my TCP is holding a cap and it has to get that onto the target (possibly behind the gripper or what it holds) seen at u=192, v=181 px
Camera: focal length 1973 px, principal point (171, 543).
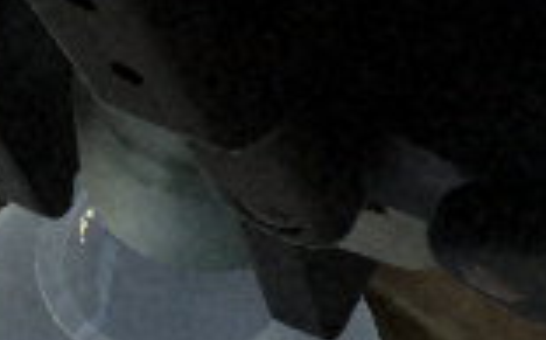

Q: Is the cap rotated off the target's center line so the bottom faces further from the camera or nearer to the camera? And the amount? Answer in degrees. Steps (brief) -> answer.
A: Bottom at (215, 156)
10 mm back along its center line: (215, 93)
If it were straight, that would be at (230, 86)
The difference has a component of 8.5 px nearer to the camera
At about 7.88 px/mm, that's 8.5 / 7.88 = 1.1 mm
Its back end leans asin(1.1 / 10) = 6° that way, so its bottom points further from the camera
Answer: Further, 6 deg
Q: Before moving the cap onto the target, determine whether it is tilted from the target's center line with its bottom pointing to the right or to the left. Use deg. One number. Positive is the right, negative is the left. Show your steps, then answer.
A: Bottom at (215, 156)
10 mm back along its center line: (215, 93)
If it were straight, that would be at (230, 86)
The difference has a component of 13.4 px to the left
At about 10.51 px/mm, that's 13.4 / 10.51 = 1.3 mm
Its back end leans asin(1.3 / 10) = 7° that way, so its bottom points to the right
Answer: 7
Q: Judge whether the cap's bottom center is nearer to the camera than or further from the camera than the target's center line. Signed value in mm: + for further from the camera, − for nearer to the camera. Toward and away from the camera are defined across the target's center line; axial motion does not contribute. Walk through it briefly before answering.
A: Bottom at (215, 156), target at (192, 181)
Gap along the axis ≈ 3.1 mm
Pushed straight on, it lands at (211, 176)
Its miss has a component of 8.5 px further from the camera
Scale that way ≈ 7.67 px/mm
Offset = 8.5 / 7.67 = 1.1 mm
Answer: 1.1
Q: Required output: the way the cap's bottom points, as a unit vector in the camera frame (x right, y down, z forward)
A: [0.02, 0.42, 0.91]
